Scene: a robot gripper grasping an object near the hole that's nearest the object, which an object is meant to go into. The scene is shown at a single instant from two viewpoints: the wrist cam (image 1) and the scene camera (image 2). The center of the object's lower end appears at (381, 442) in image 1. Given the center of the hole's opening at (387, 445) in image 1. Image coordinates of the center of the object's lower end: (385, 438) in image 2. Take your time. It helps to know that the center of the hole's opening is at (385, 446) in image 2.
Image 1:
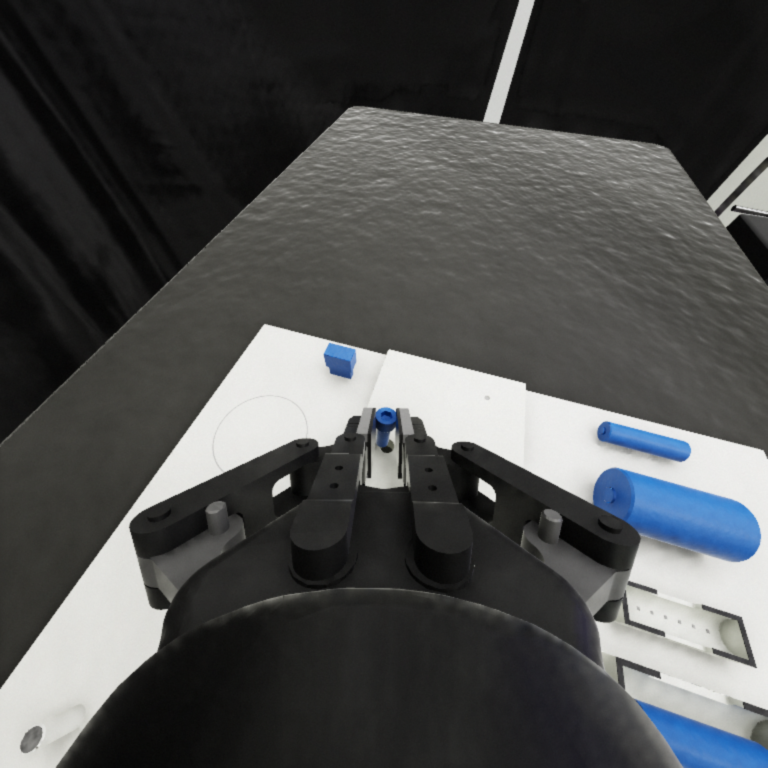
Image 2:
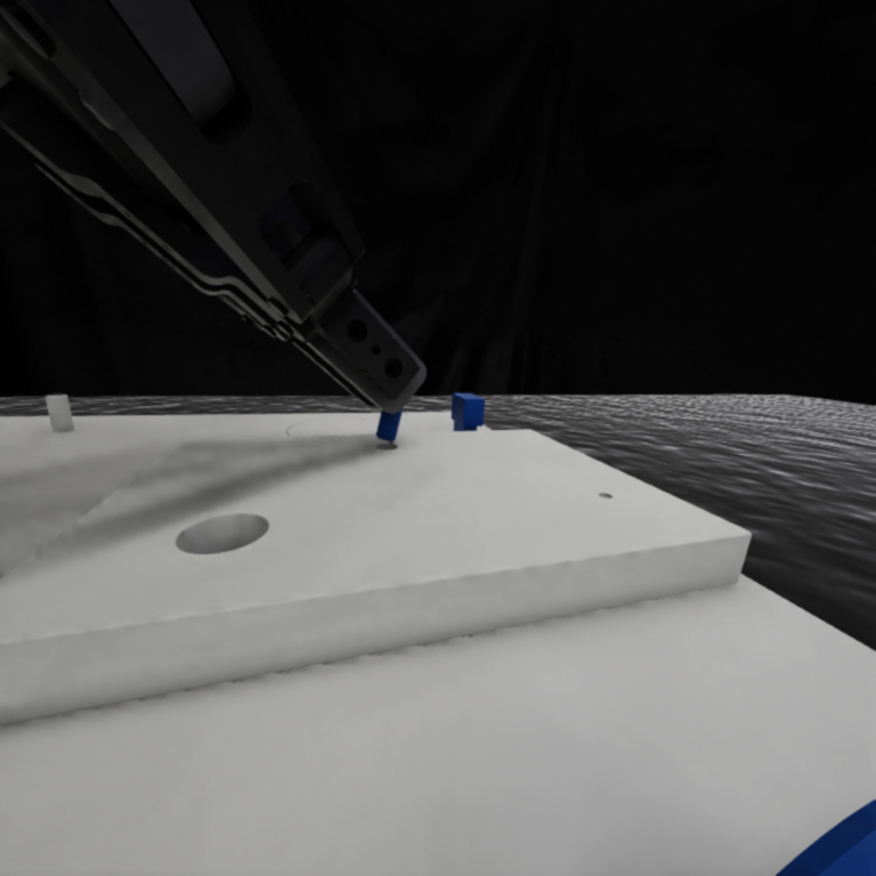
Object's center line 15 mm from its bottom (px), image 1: (384, 428)
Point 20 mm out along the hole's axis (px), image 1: (388, 433)
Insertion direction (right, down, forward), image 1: [-0.03, 0.54, 0.84]
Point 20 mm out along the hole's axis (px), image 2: (386, 394)
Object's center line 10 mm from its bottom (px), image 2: (391, 413)
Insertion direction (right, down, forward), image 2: [-0.05, 0.97, 0.26]
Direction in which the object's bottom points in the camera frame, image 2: [-0.26, 0.95, 0.19]
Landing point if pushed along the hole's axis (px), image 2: (385, 443)
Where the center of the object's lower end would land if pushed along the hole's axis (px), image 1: (381, 443)
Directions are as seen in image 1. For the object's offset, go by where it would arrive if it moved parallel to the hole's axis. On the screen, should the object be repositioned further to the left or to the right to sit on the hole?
It should be repositioned further to the right.
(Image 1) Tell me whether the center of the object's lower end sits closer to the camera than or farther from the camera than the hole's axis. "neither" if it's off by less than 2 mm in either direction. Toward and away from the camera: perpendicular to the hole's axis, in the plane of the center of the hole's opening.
neither
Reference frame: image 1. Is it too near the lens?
No
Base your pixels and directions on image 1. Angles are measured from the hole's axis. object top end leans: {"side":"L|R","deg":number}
{"side":"R","deg":3}
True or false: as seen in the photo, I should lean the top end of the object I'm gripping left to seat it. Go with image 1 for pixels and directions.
True
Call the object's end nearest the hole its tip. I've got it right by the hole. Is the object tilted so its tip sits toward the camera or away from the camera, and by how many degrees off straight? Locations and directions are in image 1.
Tip toward the camera, 12°
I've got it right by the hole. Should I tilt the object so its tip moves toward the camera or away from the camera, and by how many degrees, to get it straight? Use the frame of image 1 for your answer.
Tip away from the camera, 12°
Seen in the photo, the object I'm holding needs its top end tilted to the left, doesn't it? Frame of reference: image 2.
Yes
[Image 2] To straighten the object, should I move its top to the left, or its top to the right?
Top to the left
